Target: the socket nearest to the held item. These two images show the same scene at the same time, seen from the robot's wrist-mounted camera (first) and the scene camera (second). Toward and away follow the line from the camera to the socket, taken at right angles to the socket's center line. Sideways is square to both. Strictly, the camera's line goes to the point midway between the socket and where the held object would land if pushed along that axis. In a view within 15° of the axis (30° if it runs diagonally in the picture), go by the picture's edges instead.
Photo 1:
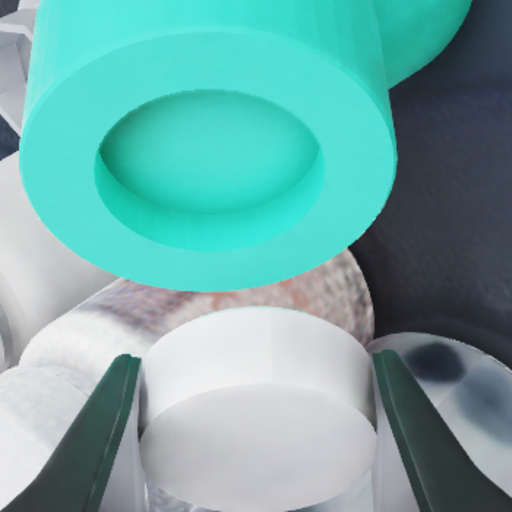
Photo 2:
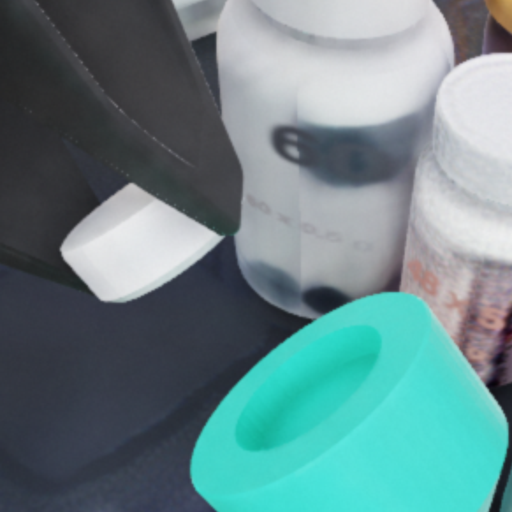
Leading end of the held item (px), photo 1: (256, 371)
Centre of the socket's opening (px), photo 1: (210, 175)
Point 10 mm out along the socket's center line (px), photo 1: (211, 233)
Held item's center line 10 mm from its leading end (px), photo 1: (257, 446)
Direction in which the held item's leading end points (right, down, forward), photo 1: [-0.05, -0.74, 0.67]
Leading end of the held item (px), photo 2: (178, 252)
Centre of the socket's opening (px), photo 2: (307, 384)
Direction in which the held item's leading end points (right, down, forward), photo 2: [0.50, 0.76, 0.42]
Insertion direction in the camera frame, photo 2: [0.51, 0.75, 0.41]
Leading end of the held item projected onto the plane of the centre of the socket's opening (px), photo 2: (289, 386)
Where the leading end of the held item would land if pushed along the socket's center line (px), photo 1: (247, 183)

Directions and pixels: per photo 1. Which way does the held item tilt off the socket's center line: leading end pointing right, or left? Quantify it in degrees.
1° right

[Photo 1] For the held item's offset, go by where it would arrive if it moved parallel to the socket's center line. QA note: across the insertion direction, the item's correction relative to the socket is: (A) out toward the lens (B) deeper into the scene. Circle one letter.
A

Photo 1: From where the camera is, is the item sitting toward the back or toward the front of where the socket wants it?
back

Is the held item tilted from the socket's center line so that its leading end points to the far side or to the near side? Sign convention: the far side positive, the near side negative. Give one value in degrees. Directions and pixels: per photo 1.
0

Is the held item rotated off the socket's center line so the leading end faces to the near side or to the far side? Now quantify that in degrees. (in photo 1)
0°
